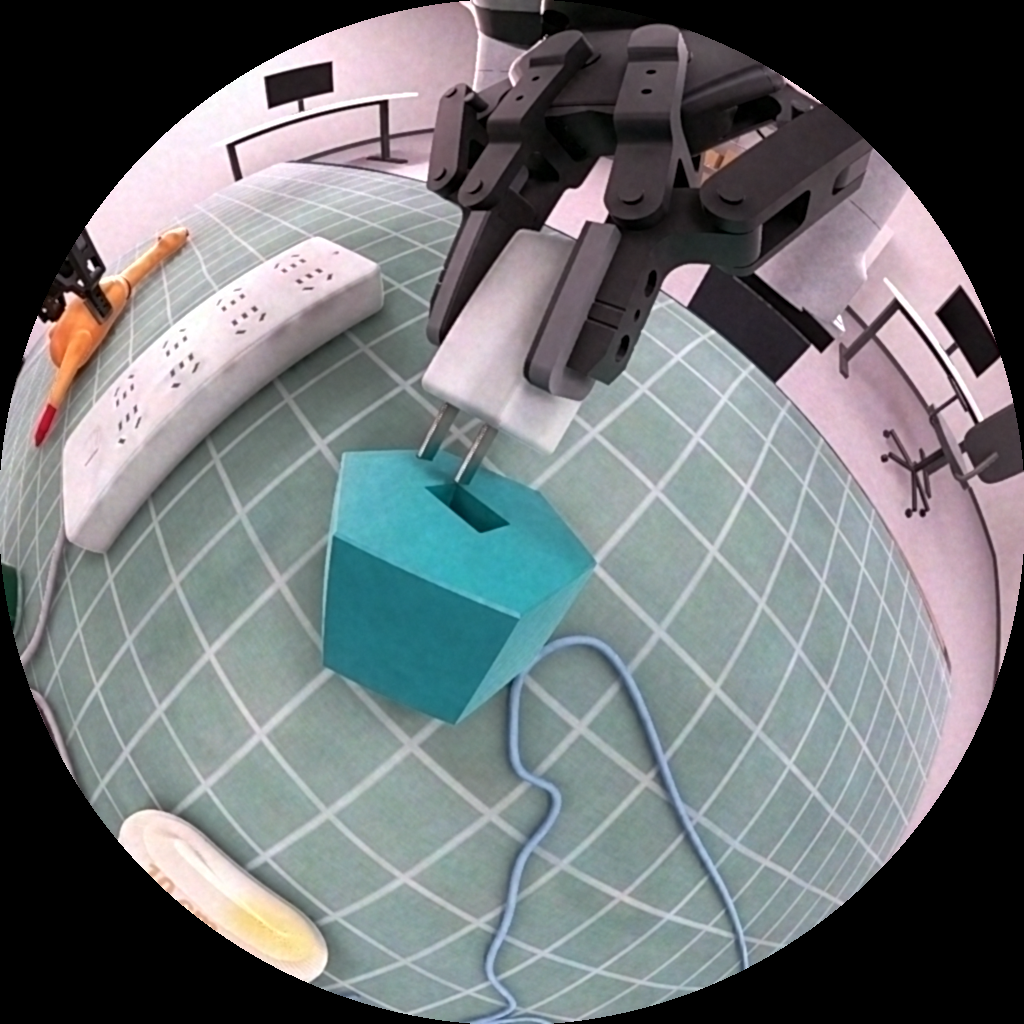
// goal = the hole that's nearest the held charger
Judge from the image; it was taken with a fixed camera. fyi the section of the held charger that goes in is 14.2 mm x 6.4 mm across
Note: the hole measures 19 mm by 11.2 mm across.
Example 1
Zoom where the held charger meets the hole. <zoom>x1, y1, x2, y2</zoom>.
<zoom>240, 160, 640, 560</zoom>
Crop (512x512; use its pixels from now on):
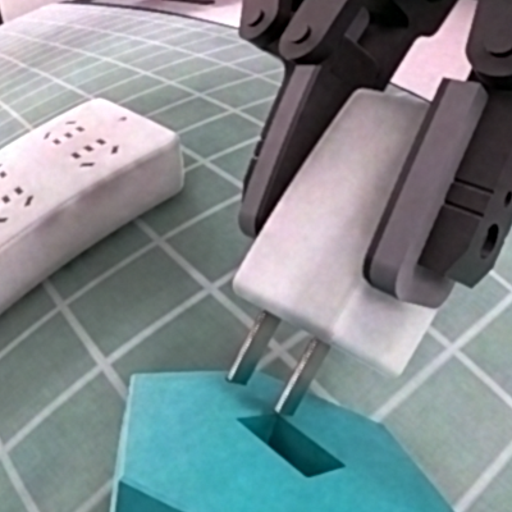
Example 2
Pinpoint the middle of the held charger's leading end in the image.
(258, 398)
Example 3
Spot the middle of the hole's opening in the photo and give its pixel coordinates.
(290, 442)
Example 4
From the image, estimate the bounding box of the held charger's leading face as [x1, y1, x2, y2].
[223, 379, 293, 417]
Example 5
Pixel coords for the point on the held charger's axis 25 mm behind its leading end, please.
(321, 283)
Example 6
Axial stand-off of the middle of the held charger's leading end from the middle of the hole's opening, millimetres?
2.1 mm
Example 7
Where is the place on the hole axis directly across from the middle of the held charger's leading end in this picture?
(294, 432)
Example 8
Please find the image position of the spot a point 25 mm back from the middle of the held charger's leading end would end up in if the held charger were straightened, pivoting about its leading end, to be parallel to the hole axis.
(303, 275)
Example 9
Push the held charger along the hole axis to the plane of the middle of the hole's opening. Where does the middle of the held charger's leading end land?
(254, 407)
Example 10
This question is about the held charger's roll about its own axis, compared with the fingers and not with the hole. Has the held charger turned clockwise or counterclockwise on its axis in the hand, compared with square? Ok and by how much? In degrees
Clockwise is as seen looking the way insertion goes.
7° counterclockwise
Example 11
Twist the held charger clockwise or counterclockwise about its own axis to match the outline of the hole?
clockwise
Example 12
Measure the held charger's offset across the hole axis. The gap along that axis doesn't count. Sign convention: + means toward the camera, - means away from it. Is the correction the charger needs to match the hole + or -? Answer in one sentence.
The correction is +.
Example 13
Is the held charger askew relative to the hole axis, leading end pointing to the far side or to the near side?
near side
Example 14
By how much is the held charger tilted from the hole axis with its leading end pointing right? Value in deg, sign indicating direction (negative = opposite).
-8
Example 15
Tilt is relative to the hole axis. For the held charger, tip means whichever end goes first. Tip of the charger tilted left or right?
Left
